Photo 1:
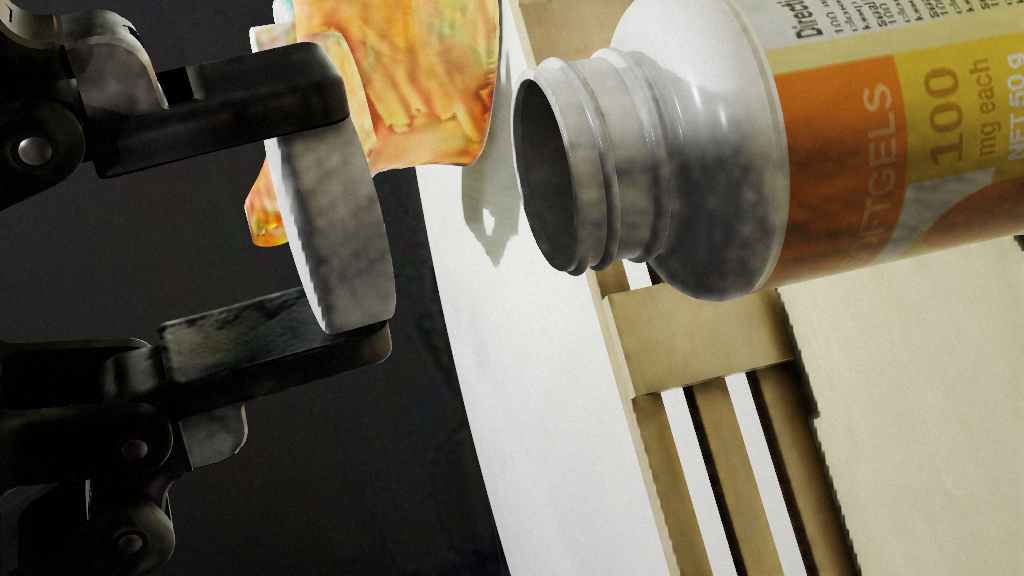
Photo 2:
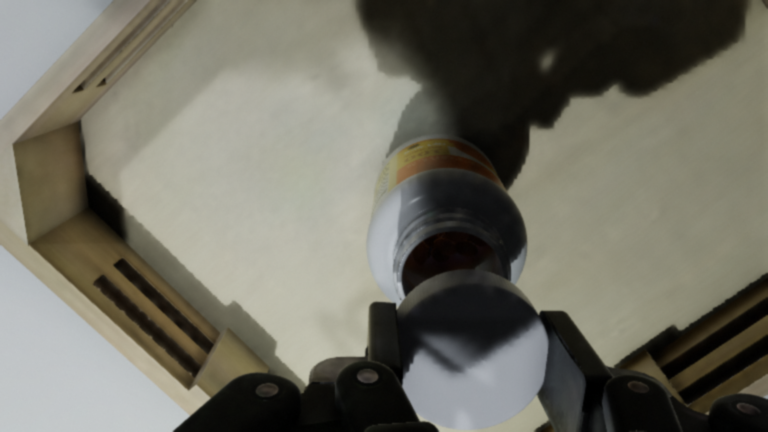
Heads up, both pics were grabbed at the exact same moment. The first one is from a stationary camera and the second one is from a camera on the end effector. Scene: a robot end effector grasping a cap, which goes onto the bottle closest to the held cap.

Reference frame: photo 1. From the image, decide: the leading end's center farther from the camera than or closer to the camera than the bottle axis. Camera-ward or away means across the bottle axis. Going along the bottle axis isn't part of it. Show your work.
Photo 1: leading end at [357, 201], bottle at [541, 171]
Photo 2: leading end at [464, 340], bottle at [452, 279]
Let g be the gap along the axis, d the offset away from photo 1's camera, and s the offset downward in photo 1
s ≈ -0.8 mm
In photo 1 it looks 31.2 mm out along the axis: 0.96 g + 0.28 d = 31.2
In photo 2 it looks 16.5 mm out along the axis: 0.41 g + 0.9 d - 0.17 s = 16.5
Solving: g = 31.4 mm, d = 3.9 mm
Answer: Farther
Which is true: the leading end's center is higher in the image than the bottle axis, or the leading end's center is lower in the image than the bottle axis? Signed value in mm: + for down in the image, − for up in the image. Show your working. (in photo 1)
Leading end at [357, 201], bottle at [541, 171]
Gap along the axis ≈ 31.3 mm
Pushed straight on, it lands at [533, 168]
Its miss has a component of 4.4 px up in the image
Scale that way ≈ 5.82 px/mm
Offset = 4.4 / 5.82 = 0.8 mm
Answer: -0.8
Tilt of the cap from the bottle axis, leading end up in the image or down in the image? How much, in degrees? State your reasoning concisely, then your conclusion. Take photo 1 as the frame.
Leading end at [357, 201]
10 mm back along its center line: [299, 217]
If it were straight, that would be at [298, 213]
The difference has a component of 4.1 px down in the image
At about 6.06 px/mm, that's 4.1 / 6.06 = 0.7 mm
Its rear end leans asin(0.7 / 10) = 4° that way, so its leading end points up in the image
Answer: Up, 4°
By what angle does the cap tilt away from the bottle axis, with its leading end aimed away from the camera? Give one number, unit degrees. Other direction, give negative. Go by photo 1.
+2
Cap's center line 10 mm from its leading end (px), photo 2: [470, 358]
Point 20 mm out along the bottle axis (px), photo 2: [457, 307]
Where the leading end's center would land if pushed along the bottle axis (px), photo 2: [454, 291]
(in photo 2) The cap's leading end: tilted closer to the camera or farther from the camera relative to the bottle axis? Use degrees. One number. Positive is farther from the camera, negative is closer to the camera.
+3
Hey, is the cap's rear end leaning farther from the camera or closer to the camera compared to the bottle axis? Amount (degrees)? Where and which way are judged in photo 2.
Closer, 3°
